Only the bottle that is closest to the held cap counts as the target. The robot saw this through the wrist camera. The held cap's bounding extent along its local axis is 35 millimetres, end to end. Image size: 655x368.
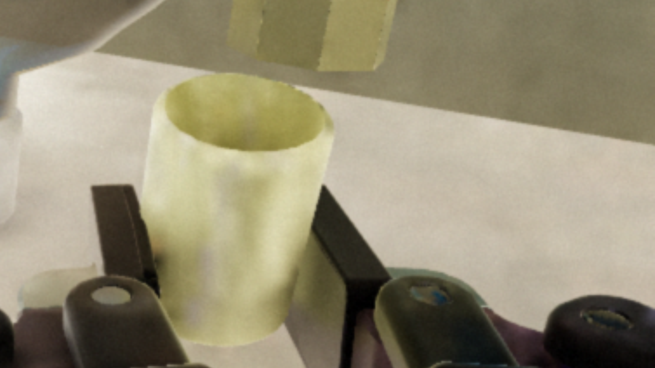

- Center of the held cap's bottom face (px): (243, 110)
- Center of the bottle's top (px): (304, 52)
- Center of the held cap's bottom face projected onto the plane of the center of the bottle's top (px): (254, 47)
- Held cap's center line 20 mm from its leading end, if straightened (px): (221, 240)
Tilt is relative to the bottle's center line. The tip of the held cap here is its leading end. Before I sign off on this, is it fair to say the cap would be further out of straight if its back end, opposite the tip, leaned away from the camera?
Yes
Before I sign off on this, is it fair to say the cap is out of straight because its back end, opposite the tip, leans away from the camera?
Yes
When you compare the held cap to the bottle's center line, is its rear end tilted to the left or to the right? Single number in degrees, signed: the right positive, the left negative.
0
